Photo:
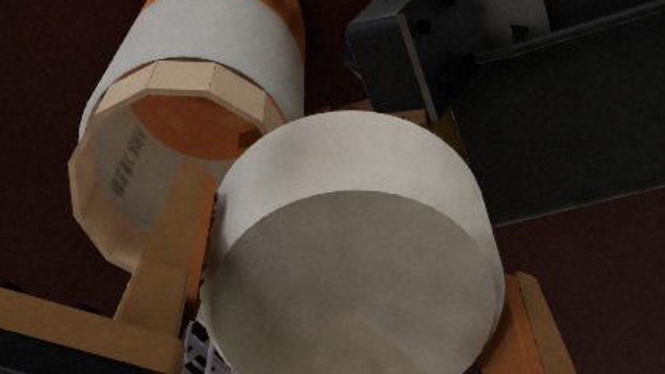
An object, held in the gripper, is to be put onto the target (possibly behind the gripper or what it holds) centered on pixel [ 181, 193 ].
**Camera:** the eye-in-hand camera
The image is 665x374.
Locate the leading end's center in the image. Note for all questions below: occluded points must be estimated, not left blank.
x=349, y=236

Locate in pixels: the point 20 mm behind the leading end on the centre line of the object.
x=352, y=301

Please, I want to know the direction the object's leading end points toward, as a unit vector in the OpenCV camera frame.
[-0.04, -0.57, 0.82]

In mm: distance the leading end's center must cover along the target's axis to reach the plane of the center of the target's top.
28 mm

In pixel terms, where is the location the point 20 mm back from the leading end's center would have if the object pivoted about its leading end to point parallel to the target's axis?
x=353, y=293

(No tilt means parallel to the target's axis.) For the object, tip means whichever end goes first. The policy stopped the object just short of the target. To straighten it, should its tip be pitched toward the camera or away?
Its tip should be pitched away from the camera.

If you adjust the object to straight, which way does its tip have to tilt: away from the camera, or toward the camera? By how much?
Away from the camera, 5 degrees

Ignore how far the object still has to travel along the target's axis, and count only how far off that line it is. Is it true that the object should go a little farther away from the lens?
Yes

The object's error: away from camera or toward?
Toward the camera.

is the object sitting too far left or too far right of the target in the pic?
too far right

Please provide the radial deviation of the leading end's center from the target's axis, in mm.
35 mm
